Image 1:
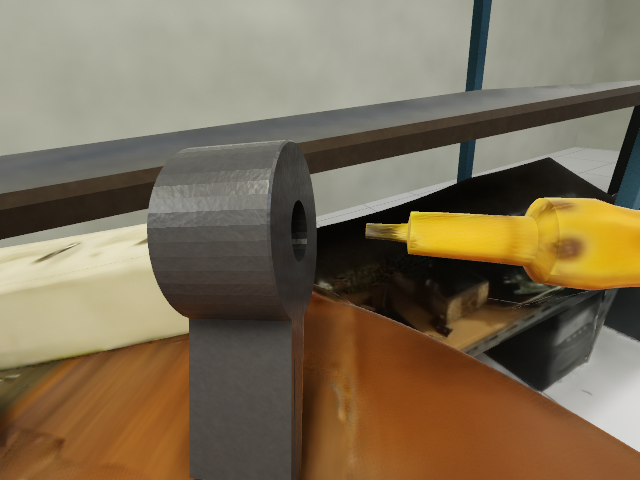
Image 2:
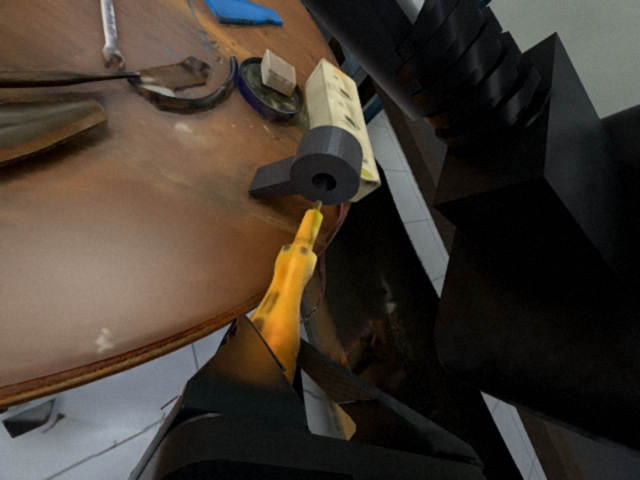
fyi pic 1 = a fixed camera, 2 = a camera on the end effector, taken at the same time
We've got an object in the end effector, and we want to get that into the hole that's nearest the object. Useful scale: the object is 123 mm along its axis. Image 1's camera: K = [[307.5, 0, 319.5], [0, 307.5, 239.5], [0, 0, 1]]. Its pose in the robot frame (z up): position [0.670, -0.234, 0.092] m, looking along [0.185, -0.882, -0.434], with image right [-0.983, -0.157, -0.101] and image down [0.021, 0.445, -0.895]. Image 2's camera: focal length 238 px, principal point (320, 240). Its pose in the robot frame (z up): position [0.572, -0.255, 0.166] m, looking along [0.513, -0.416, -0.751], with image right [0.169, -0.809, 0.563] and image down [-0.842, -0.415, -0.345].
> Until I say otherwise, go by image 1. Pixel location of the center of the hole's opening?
(299, 231)
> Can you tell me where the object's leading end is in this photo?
(366, 230)
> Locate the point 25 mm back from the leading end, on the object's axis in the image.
(467, 236)
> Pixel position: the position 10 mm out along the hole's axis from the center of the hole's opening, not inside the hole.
(335, 230)
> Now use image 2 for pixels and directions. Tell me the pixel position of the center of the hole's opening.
(324, 182)
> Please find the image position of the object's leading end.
(319, 202)
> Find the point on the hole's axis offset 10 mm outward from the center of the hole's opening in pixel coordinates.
(321, 193)
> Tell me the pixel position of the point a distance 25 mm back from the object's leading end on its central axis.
(307, 233)
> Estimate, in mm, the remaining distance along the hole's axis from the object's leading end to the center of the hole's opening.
18.4 mm
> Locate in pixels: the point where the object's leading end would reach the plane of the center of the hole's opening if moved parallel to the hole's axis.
(323, 182)
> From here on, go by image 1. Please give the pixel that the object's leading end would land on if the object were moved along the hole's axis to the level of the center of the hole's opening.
(299, 232)
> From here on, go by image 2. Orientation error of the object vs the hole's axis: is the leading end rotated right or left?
Right
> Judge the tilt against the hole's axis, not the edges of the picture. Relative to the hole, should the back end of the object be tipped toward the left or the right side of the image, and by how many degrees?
Toward the right side, 6 degrees
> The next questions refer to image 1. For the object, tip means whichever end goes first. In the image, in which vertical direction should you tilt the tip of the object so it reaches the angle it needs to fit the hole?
Down
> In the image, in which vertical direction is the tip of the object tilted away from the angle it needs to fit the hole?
Up
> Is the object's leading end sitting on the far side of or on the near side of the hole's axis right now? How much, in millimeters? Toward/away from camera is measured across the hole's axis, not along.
0.2 mm to the near side
